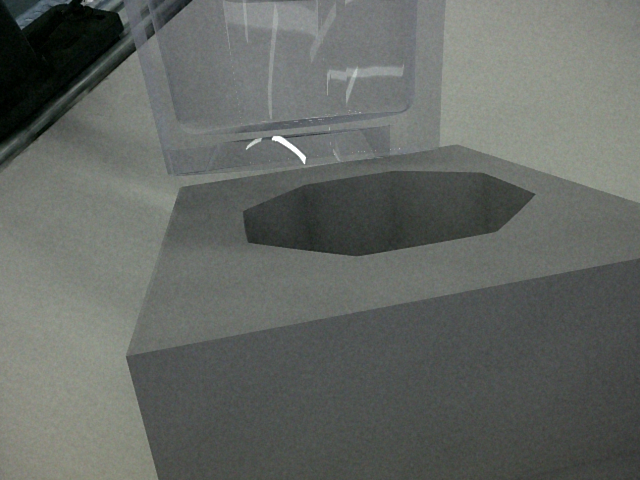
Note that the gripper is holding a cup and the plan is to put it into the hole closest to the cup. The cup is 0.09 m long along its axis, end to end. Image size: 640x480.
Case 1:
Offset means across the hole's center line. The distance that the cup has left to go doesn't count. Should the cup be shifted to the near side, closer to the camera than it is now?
No

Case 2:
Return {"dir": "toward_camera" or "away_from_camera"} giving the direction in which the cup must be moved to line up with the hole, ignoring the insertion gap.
{"dir": "away_from_camera"}

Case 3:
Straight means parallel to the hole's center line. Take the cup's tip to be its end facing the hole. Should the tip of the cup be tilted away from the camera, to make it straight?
Yes

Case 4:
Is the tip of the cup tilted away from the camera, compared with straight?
No

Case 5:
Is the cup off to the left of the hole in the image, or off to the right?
It's off to the left.
